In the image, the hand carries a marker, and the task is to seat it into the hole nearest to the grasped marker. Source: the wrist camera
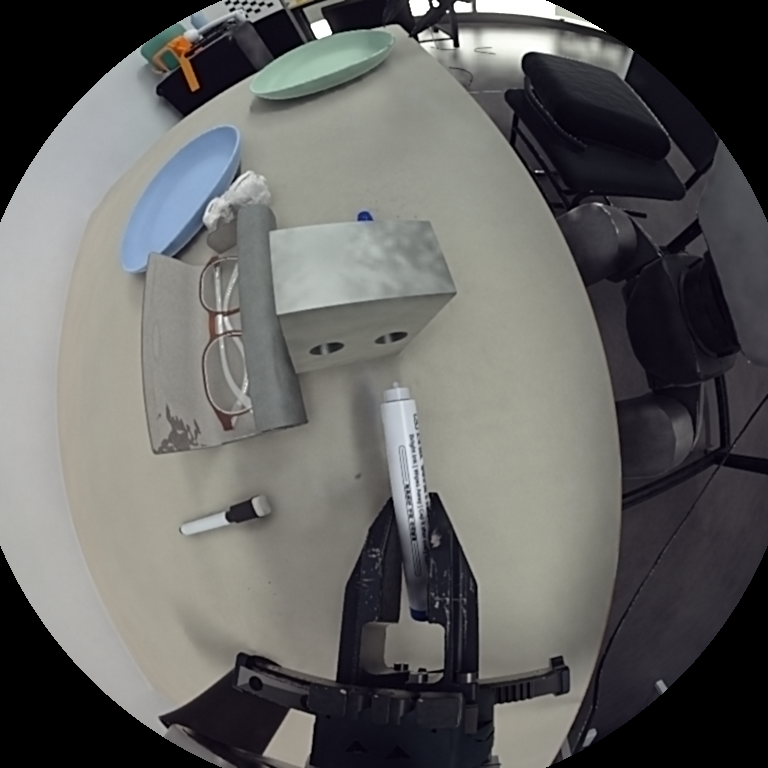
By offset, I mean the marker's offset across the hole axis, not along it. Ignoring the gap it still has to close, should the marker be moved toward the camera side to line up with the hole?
No
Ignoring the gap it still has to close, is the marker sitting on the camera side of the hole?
Yes
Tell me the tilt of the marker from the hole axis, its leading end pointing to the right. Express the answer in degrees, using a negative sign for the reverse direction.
6
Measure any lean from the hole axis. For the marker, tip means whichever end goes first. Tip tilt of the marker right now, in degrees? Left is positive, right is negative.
-6°
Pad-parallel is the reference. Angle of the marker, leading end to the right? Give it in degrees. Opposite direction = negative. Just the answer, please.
0
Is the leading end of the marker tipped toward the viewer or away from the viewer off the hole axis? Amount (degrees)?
1 deg away
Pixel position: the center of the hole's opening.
[391, 338]
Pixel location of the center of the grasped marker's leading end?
[394, 382]
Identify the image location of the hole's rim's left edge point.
[374, 342]
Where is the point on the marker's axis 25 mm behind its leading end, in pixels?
[403, 445]
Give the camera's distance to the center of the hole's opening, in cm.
12.4 cm
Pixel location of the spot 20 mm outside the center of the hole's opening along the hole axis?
[402, 383]
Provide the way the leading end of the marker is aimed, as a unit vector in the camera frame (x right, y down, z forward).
[-0.13, -0.98, 0.15]
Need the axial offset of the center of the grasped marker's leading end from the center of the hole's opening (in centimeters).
1.98
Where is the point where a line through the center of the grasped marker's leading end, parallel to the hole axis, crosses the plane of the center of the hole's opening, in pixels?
[383, 335]
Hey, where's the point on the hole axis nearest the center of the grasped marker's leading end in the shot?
[402, 382]
